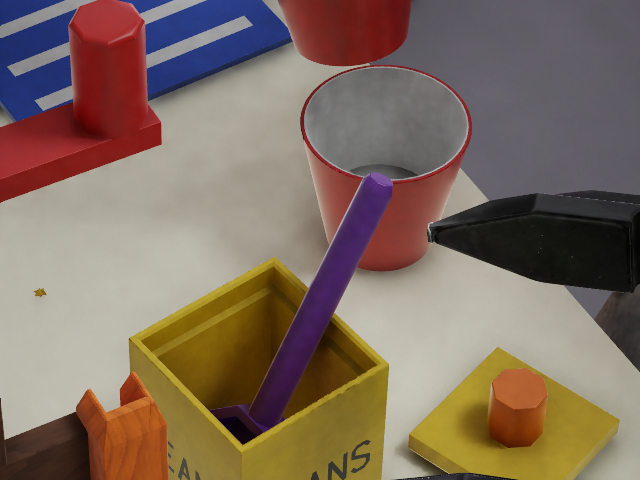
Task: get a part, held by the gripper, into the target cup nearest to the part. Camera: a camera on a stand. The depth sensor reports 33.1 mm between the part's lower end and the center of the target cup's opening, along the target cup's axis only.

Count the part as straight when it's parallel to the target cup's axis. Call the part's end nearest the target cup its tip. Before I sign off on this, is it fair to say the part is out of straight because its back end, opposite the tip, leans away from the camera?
Yes

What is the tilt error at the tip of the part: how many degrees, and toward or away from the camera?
9.2° toward the camera

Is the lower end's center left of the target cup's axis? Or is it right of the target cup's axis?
left

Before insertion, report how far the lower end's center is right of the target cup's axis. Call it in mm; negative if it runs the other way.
-12.3

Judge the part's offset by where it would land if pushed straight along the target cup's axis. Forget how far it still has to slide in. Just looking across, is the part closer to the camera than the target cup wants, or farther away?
farther away

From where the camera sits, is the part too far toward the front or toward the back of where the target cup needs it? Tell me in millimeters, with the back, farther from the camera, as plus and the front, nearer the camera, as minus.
+2.8 mm

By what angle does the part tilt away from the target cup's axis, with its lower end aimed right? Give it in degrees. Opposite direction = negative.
8.0

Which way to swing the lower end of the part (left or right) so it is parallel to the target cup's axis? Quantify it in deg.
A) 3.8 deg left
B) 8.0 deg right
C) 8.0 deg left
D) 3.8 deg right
C
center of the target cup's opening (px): [386, 122]
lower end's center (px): [350, 35]
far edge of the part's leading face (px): [354, 4]
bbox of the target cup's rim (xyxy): [306, 68, 466, 178]
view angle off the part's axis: 57.9 deg
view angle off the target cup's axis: 46.4 deg
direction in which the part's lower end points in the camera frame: [0.11, 0.80, 0.60]
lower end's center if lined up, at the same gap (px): [390, 43]
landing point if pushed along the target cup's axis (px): [347, 114]
